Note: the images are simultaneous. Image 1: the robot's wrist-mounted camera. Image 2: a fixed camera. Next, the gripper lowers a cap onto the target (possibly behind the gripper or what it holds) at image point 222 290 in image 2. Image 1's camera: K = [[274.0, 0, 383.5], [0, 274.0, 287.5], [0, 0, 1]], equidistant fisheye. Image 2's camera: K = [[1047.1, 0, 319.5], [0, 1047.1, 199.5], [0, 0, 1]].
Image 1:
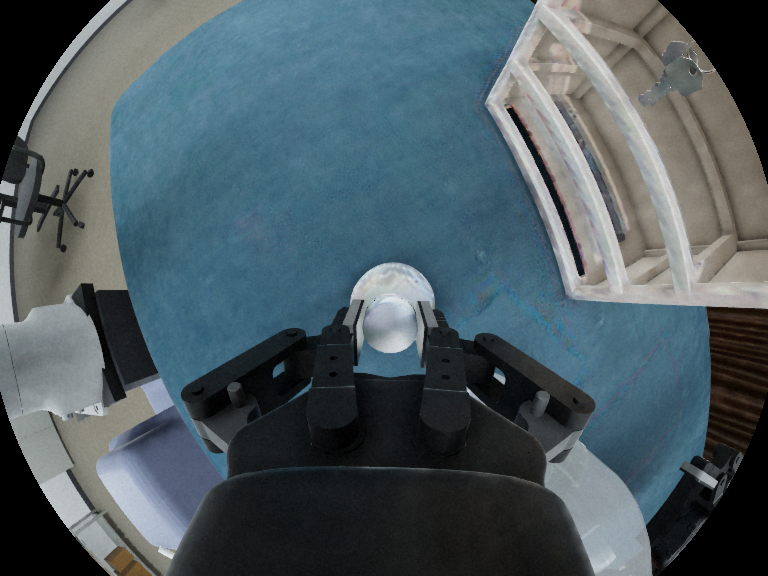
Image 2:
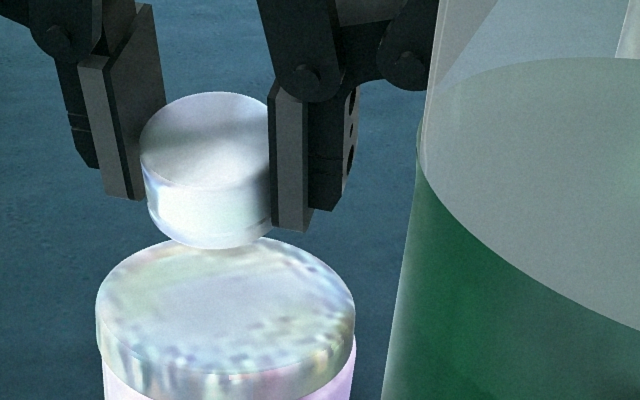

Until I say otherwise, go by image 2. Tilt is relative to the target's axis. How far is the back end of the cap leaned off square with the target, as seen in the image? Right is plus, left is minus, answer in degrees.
-5°
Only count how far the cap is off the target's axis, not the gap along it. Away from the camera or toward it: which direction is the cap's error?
Toward the camera.
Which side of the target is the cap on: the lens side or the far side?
the lens side
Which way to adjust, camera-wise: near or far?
Far.
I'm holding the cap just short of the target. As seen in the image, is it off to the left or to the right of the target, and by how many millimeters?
To the left, 2 mm
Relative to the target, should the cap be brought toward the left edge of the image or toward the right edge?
It should be brought toward the right edge.
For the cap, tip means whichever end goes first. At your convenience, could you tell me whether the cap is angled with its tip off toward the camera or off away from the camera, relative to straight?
Away
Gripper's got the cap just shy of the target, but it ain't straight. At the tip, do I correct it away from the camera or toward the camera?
Toward
